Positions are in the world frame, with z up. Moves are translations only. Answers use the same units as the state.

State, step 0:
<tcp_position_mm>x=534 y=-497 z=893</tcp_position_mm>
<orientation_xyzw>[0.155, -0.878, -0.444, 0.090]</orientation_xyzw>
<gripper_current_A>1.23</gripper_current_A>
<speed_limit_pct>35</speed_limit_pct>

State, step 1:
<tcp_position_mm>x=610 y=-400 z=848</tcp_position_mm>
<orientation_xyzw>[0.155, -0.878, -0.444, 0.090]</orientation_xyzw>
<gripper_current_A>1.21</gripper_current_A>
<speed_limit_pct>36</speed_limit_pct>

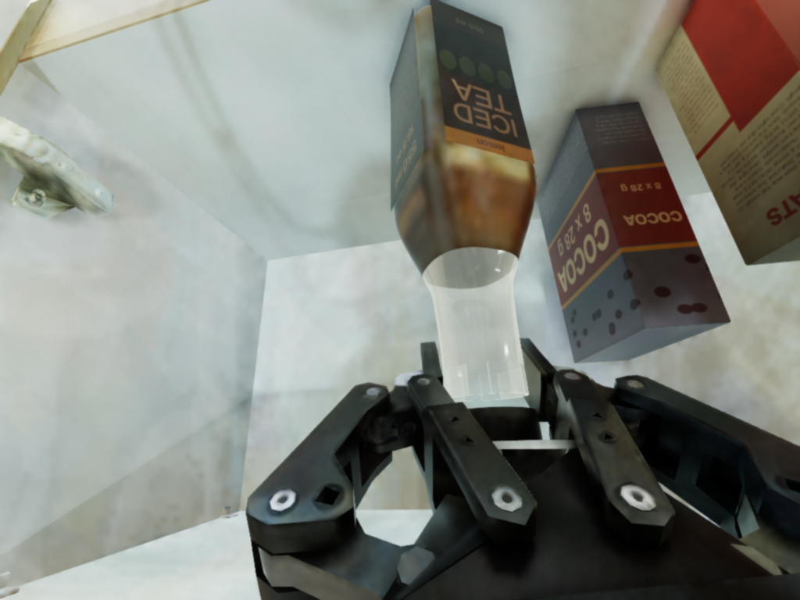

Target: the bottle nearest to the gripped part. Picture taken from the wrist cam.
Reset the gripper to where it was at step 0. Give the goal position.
x=534 y=-497 z=893
